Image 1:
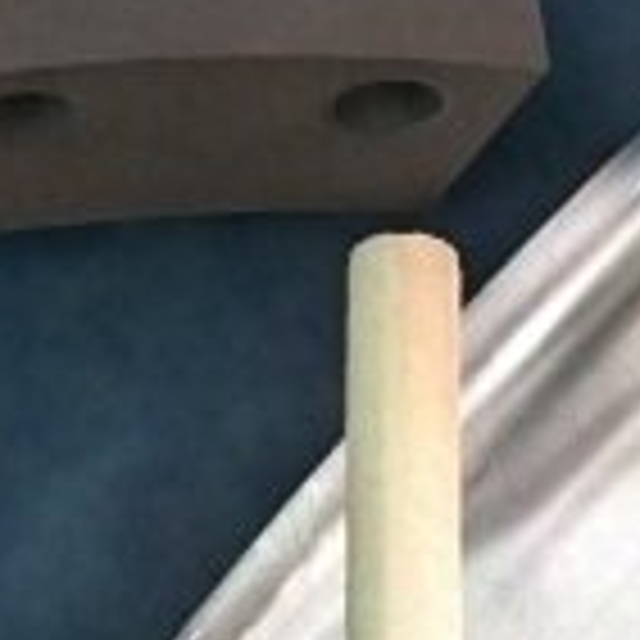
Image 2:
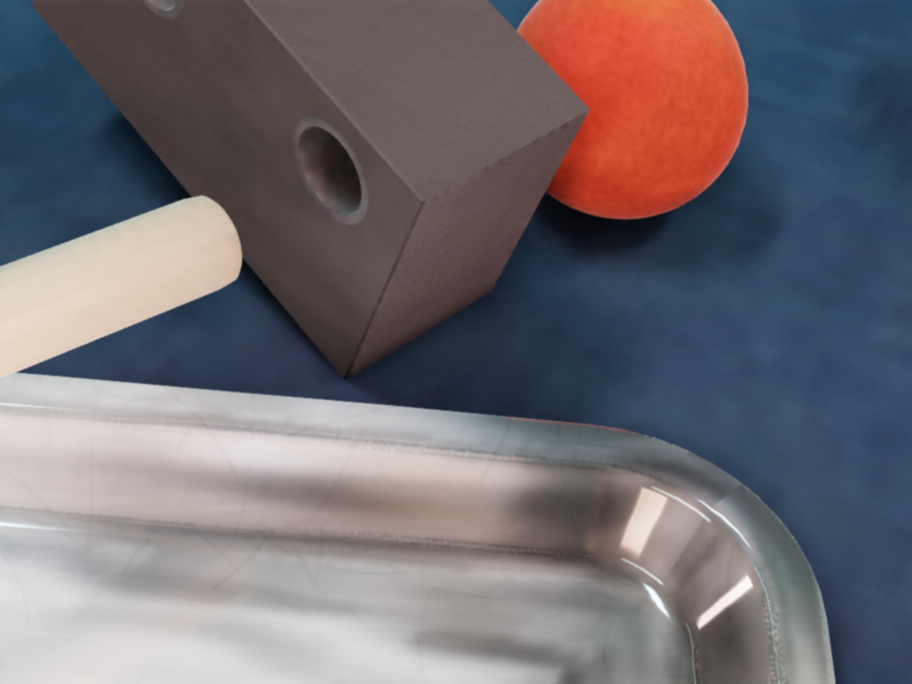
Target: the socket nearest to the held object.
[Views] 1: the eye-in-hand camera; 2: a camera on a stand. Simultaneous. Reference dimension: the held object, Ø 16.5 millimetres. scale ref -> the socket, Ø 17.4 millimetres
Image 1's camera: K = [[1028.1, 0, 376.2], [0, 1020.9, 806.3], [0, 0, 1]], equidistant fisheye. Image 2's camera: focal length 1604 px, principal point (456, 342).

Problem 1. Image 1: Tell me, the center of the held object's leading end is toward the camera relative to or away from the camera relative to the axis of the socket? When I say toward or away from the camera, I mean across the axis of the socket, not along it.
Away
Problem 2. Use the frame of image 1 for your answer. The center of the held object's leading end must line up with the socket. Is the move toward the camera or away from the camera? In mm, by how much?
Toward, 1.9 mm
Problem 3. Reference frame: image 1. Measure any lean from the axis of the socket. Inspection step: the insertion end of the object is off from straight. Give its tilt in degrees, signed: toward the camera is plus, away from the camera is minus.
-3°
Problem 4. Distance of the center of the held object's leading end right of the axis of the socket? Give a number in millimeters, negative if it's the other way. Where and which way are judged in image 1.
0.2
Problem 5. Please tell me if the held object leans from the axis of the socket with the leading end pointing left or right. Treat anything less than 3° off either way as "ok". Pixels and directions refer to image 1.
Right
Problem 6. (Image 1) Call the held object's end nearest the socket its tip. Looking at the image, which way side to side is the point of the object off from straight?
Right
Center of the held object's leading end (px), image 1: (403, 244)
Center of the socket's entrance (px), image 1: (387, 105)
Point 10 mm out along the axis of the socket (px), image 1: (393, 160)
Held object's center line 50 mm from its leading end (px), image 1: (402, 562)
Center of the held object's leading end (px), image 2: (224, 235)
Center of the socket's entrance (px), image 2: (329, 171)
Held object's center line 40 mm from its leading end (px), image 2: (13, 317)
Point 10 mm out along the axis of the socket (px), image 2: (286, 194)
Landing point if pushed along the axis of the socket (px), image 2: (330, 180)
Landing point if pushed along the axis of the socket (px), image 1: (389, 110)
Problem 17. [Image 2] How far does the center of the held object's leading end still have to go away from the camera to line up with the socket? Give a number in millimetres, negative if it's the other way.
-1.3
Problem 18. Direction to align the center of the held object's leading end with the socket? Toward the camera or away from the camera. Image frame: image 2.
Toward
